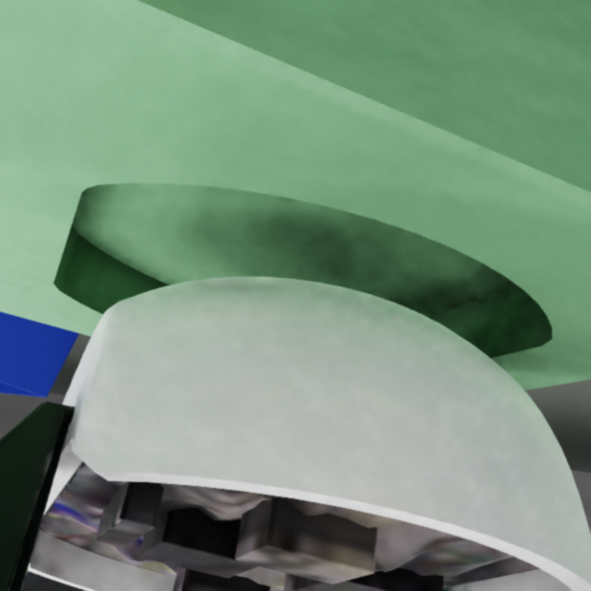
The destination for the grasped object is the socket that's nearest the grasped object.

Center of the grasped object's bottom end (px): (292, 386)
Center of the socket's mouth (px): (277, 312)
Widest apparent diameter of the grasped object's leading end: 415 px
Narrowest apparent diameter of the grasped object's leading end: 186 px
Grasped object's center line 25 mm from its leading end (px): (268, 554)
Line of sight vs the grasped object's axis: 65°
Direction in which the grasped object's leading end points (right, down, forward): [0.14, -0.82, 0.55]
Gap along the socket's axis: 11 mm
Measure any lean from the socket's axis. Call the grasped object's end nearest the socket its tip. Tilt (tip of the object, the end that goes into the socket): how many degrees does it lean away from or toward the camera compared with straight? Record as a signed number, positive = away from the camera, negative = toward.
14°
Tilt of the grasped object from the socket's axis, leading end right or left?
Left
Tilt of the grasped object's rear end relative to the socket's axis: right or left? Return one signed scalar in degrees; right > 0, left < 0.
2
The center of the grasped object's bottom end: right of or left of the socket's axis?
Right
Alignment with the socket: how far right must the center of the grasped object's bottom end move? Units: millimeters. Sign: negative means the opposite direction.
-5
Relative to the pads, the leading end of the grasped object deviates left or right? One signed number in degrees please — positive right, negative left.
0
